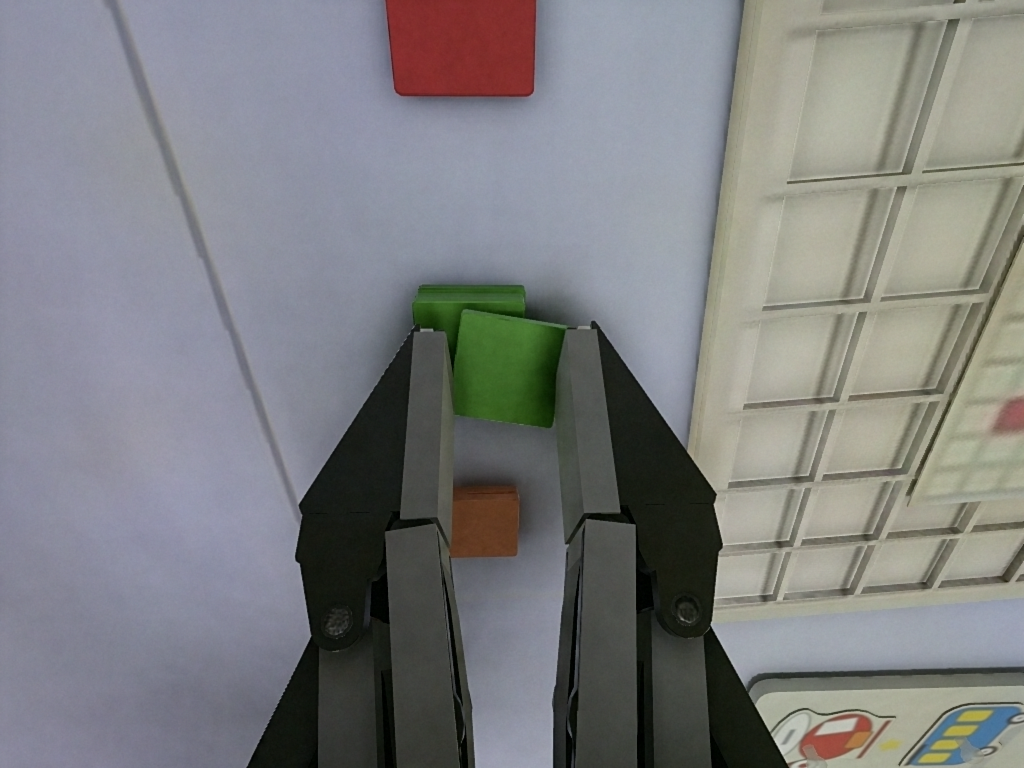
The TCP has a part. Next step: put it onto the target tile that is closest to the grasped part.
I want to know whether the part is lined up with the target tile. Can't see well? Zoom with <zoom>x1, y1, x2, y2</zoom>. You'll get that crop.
<zoom>350, 220, 680, 550</zoom>
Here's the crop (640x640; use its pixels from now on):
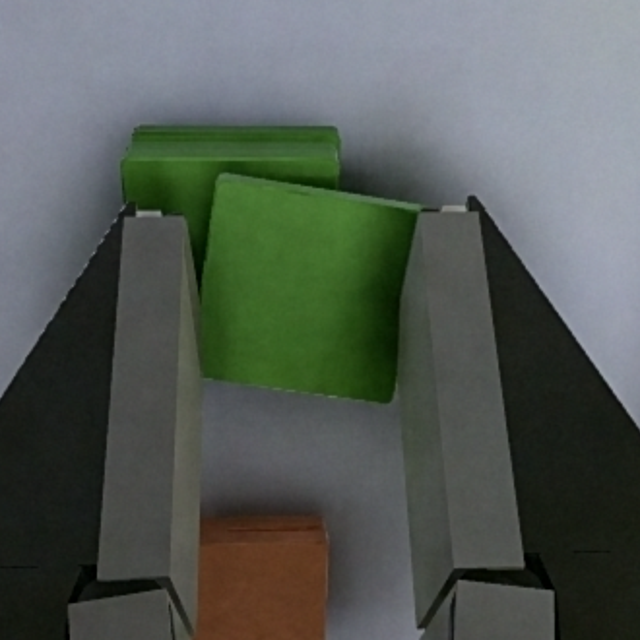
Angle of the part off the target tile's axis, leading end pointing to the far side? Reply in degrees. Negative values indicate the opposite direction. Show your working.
If it were straight, the part would be seen about 30° from end-on
It's seen about 24° from end-on
Its tail end leans 30 - 24 = 6° to the near side, so its leading end points to the far side
Answer: 6
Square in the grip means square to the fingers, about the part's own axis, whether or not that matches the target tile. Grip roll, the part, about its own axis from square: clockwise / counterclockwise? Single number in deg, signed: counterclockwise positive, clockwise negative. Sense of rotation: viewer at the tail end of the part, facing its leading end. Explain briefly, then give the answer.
Across its leading end, its midline runs from (203, 273) to (411, 304)
Square in the fingers, that would run from (202, 290) to (413, 287)
So it's rolled about 10° clockwise
Answer: -10
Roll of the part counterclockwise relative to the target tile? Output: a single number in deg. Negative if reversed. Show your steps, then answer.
Across its leading end, its midline runs from (203, 273) to (411, 304)
Matched to the target tile, that would run from (202, 289) to (413, 288)
So it's rolled about 9° clockwise
Answer: -9
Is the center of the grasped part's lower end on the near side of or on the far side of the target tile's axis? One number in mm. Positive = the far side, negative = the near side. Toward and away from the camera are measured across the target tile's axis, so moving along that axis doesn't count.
2.2
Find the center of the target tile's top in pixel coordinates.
(232, 255)
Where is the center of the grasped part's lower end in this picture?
(308, 289)
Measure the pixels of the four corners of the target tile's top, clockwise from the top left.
(117, 157), (340, 157), (333, 342), (135, 344)
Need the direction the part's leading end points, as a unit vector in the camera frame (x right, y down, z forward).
[-0.04, -0.43, 0.90]
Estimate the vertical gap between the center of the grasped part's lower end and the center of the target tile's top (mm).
4.7
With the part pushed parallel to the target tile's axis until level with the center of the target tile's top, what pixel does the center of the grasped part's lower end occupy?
(306, 270)
